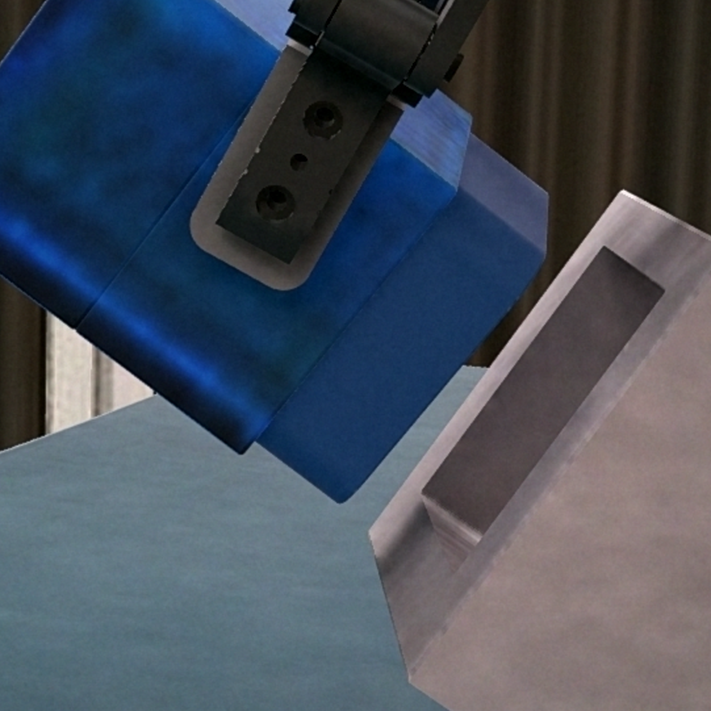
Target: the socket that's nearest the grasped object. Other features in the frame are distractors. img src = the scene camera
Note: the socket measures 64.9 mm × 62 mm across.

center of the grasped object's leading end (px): (449, 345)
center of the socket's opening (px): (533, 399)
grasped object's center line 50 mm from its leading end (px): (234, 180)
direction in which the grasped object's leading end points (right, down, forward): [0.79, 0.60, 0.13]
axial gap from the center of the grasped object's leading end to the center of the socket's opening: 18.9 mm
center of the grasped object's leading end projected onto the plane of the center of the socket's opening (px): (529, 403)

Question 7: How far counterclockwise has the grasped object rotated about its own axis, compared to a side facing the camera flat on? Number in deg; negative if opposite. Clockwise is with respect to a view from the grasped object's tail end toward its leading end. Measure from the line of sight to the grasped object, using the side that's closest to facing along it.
-15

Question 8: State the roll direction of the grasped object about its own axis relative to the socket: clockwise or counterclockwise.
clockwise

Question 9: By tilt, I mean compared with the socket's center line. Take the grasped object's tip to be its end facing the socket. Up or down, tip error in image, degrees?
Down 2°

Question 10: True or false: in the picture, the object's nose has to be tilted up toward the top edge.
True

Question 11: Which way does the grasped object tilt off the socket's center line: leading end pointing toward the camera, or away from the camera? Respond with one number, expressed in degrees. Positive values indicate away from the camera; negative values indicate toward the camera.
-1
